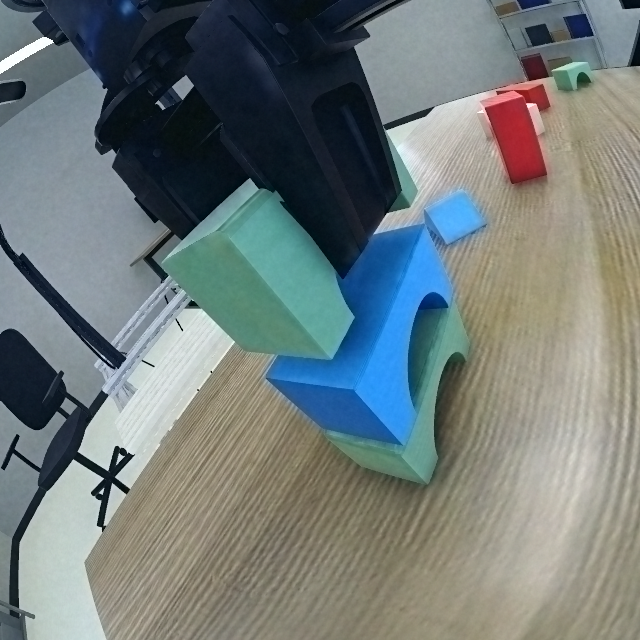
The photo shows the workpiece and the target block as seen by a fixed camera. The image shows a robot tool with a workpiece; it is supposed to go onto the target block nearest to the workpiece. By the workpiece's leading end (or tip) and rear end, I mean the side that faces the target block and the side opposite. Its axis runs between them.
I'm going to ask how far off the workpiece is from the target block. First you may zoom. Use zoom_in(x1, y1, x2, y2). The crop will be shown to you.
zoom_in(150, 130, 510, 490)
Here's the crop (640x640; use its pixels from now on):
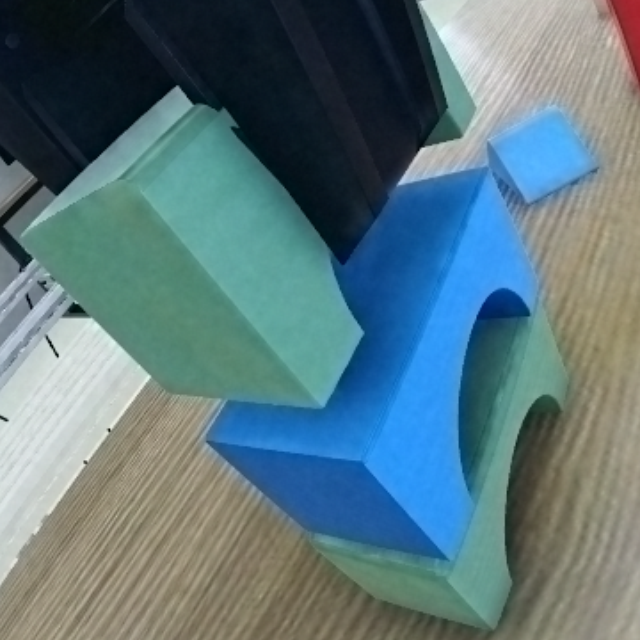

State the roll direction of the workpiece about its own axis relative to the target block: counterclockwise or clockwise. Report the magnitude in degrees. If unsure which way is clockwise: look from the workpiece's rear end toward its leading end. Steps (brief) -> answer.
Across its leading end, its midline runs from (234, 403) to (407, 128)
Matched to the target block, that would run from (239, 403) to (402, 129)
So it's rolled about 2° clockwise
So: 2 degrees clockwise

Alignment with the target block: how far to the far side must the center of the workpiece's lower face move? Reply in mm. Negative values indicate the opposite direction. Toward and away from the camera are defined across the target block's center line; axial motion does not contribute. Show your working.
Leading end at (338, 235), target block at (358, 287)
Gap along the axis ≈ 8.6 mm
Pushed straight on, it lands at (366, 277)
Its miss has a component of 3.8 px to the far side
Scale that way ≈ 3.33 px/mm
Offset = 3.8 / 3.33 = 1.1 mm
So: -1.1

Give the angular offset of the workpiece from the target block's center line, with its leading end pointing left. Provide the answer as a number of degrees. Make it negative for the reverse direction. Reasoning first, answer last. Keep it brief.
Leading end at (338, 235)
10 mm back along its center line: (302, 183)
If it were straight, that would be at (302, 182)
The difference has a component of 1.1 px left
At about 7.14 px/mm, that's 1.1 / 7.14 = 0.2 mm
Its rear end leans asin(0.2 / 10) = 1° that way, so its leading end points right
So: -1
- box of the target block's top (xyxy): [198, 160, 490, 463]
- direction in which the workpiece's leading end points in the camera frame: [0.54, 0.66, 0.53]
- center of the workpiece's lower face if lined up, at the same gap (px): (330, 245)
